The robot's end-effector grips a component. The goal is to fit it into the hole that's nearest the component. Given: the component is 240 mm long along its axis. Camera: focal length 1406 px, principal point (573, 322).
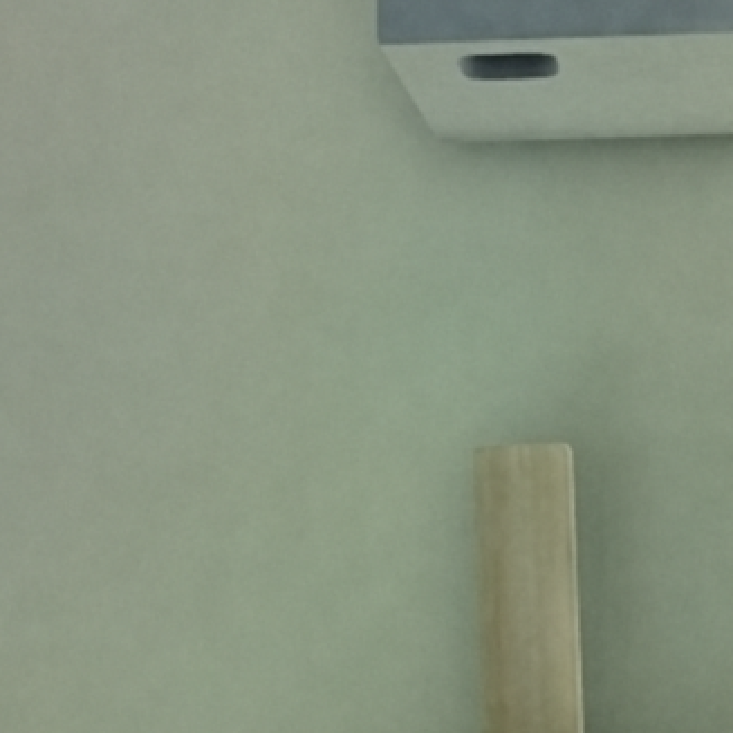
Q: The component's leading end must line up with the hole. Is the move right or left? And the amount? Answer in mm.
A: left, 0.5 mm
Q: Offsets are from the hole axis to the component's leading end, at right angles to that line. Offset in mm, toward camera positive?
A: 2.4 mm
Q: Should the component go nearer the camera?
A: No
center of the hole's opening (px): (509, 66)
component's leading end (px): (522, 445)
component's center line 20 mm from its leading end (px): (531, 705)
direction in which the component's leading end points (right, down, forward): [-0.04, -0.99, 0.10]
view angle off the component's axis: 89°
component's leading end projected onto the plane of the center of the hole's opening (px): (514, 58)
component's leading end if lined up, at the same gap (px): (516, 445)
